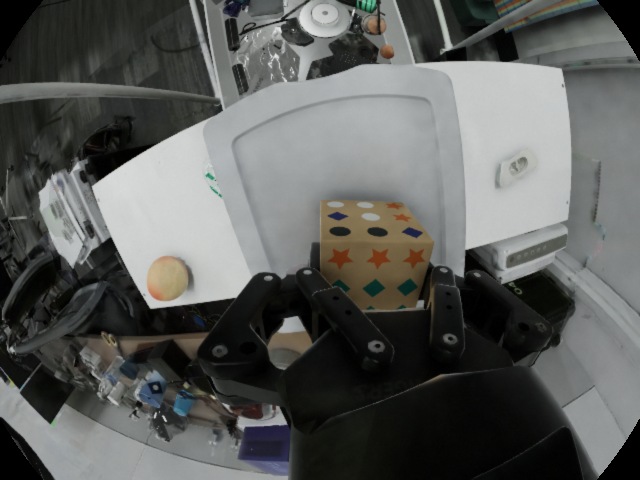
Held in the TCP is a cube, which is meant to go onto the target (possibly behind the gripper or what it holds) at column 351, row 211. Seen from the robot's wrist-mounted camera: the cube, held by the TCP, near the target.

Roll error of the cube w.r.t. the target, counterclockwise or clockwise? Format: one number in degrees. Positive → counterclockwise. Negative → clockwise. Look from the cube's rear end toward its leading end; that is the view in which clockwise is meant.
-13.8
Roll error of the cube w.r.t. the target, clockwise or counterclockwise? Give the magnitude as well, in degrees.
13.8 degrees clockwise
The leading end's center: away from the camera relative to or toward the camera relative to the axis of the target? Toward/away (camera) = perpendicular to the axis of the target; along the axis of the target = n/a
away
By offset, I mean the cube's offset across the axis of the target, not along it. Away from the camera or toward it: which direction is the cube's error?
Away from the camera.
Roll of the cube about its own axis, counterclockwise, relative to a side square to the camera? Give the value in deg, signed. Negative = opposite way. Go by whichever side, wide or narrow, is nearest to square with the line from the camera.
-19.5
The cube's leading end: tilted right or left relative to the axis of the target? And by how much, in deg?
1.3 degrees left
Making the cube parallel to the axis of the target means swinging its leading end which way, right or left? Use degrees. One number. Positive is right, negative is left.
+1.3
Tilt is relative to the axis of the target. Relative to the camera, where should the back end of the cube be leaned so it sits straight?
Toward the camera
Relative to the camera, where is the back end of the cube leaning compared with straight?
Away from the camera
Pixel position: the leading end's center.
(359, 237)
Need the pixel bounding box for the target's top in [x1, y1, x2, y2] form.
[228, 87, 443, 310]
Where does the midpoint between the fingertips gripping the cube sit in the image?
(362, 253)
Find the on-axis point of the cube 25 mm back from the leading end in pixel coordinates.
(364, 255)
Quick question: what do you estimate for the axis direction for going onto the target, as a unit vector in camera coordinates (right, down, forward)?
[0.04, -0.41, 0.91]
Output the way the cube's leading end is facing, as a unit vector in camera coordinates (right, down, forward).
[0.00, -0.48, 0.88]
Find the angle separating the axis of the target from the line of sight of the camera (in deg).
18.4
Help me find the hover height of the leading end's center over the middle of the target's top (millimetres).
3.8
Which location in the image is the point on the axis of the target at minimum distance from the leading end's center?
(351, 213)
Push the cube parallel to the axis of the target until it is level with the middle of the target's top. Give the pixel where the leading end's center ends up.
(359, 235)
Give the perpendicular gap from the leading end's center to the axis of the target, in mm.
19.5
